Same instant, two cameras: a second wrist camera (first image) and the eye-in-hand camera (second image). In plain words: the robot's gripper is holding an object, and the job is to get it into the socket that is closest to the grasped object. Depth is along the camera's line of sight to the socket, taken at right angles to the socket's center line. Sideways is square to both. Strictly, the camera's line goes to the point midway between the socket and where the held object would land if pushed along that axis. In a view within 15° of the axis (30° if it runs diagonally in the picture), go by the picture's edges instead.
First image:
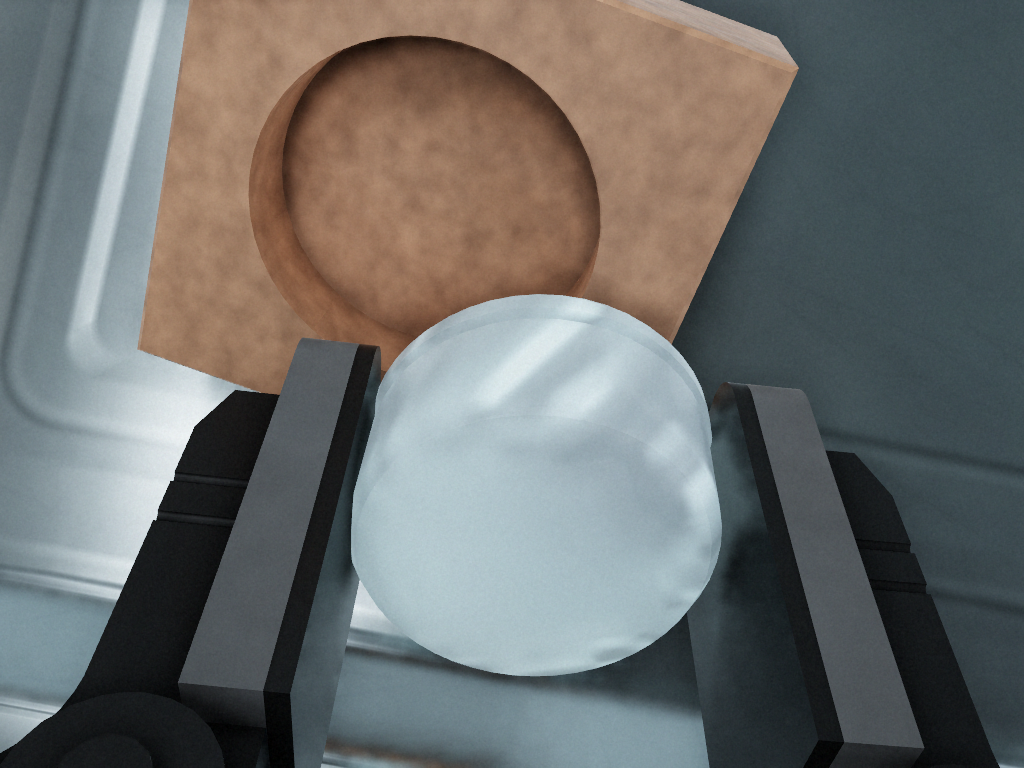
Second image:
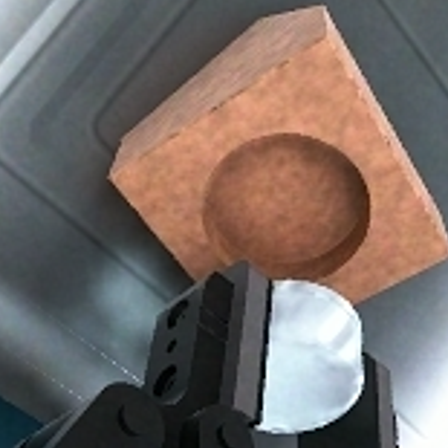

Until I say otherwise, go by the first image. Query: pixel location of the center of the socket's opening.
x=421, y=221
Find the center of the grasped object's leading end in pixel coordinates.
x=538, y=436
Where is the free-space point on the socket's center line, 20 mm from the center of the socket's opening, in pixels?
x=370, y=295
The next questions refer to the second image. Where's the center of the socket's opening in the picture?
x=285, y=214
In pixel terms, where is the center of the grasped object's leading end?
x=287, y=332
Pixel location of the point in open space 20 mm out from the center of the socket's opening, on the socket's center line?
x=286, y=263
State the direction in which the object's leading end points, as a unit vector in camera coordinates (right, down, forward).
[0.00, -0.75, 0.66]
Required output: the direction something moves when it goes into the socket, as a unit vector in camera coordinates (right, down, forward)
[0.02, -0.63, 0.77]
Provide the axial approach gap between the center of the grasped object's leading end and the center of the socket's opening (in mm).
13.9 mm
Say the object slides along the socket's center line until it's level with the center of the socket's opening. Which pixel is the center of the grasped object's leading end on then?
x=286, y=297
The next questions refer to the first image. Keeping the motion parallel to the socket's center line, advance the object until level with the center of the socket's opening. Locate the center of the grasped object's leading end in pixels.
x=552, y=371
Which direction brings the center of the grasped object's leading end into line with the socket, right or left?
Left
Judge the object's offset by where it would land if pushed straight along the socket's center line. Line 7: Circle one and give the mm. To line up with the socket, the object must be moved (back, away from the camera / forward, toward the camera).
Forward, toward the camera, 10.3 mm
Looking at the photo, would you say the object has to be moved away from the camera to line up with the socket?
No
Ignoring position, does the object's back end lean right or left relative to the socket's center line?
Right
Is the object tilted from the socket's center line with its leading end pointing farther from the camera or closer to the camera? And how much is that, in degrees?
Closer, 4°
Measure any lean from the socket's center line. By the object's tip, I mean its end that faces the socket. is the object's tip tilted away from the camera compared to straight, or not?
no
